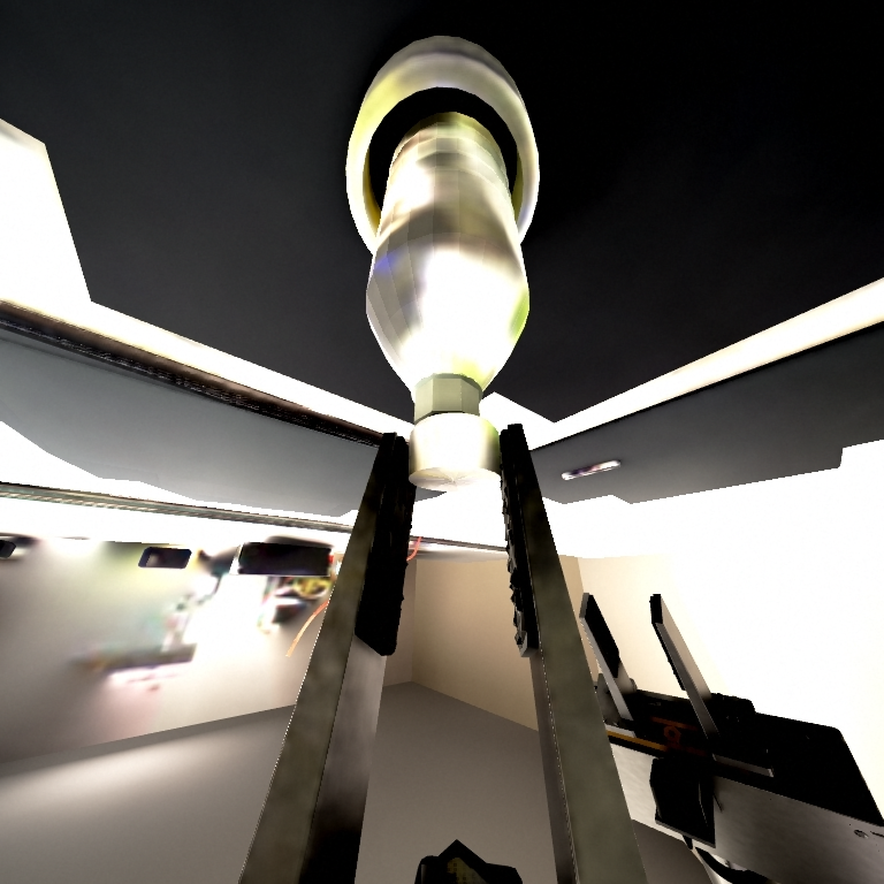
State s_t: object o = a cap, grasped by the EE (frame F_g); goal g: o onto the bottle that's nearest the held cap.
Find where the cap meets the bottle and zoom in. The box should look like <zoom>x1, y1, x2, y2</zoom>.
<zoom>370, 360, 530, 520</zoom>
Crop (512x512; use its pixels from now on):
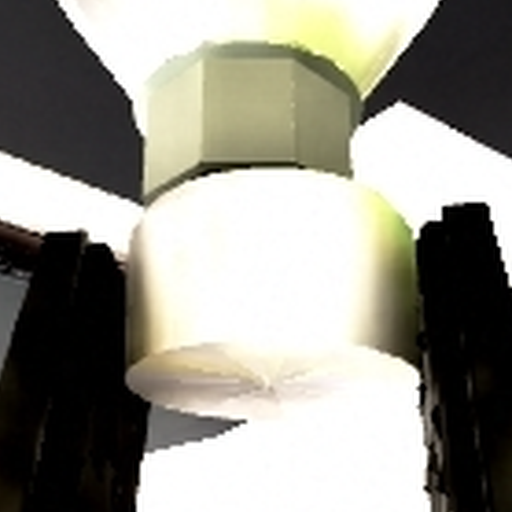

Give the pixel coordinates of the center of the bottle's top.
(249, 217)

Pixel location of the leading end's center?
(271, 229)

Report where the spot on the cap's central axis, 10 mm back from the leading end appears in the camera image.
(271, 322)

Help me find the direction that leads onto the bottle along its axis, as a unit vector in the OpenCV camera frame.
[0.01, -0.89, 0.45]

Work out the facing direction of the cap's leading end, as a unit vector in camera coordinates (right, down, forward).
[0.01, -0.92, 0.40]

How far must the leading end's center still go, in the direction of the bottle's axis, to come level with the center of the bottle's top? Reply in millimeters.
3.4 mm

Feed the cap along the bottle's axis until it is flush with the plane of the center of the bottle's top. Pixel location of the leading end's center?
(271, 200)

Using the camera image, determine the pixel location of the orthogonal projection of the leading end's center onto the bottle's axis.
(249, 245)

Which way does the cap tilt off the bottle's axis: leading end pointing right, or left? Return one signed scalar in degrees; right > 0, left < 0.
0

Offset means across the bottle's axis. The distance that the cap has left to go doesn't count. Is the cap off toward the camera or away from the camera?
toward the camera

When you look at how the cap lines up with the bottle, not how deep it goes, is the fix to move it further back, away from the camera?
Yes
